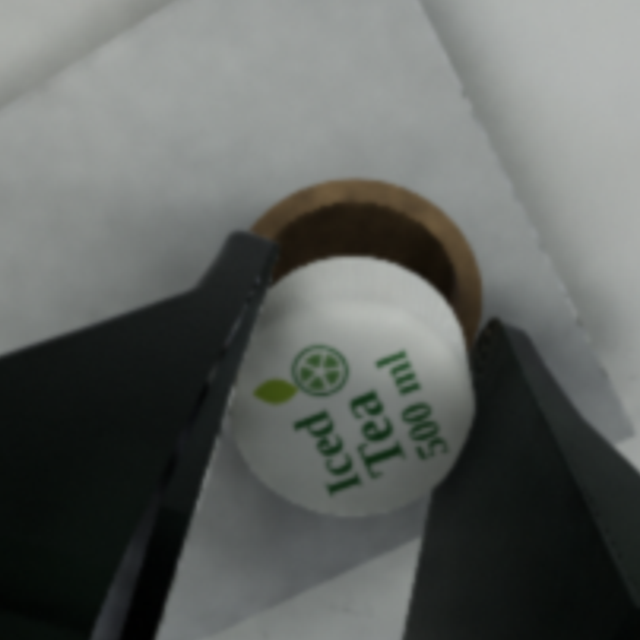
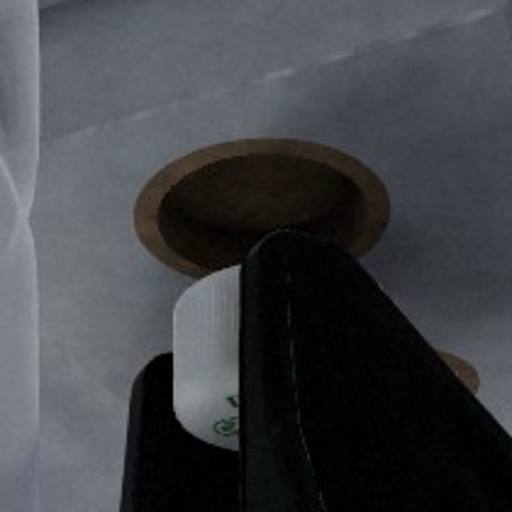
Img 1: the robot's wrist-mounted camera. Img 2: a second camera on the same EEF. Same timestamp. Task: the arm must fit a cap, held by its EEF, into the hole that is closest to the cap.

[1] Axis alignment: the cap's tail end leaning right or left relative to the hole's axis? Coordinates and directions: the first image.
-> left
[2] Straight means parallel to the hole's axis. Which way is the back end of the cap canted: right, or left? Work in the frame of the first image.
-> It's canted left.
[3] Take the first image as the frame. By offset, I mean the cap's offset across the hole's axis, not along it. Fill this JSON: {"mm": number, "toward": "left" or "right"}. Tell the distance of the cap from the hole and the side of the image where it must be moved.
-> {"mm": 0.7, "toward": "right"}
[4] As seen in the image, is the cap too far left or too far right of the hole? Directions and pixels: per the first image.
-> Too far left
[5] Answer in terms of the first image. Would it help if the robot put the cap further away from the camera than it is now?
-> No
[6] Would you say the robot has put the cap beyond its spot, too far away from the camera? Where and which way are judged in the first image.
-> Yes
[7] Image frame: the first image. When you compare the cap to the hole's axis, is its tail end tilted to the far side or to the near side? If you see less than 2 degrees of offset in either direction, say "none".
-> none
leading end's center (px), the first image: (352, 364)
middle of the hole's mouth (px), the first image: (354, 305)
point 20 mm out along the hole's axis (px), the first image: (357, 361)
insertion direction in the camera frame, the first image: [-0.02, -0.41, 0.91]
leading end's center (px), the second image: (282, 314)
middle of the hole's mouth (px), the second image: (262, 220)
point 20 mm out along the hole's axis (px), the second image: (268, 338)
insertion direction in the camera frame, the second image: [-0.04, -0.82, 0.58]
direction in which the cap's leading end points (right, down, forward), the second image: [-0.03, -0.83, 0.55]
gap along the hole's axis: 15.8 mm
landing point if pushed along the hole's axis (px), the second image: (277, 223)
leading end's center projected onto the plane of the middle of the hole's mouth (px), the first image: (350, 319)
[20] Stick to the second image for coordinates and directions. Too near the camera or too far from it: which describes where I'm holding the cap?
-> Too far from it.
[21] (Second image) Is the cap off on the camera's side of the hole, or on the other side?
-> the other side
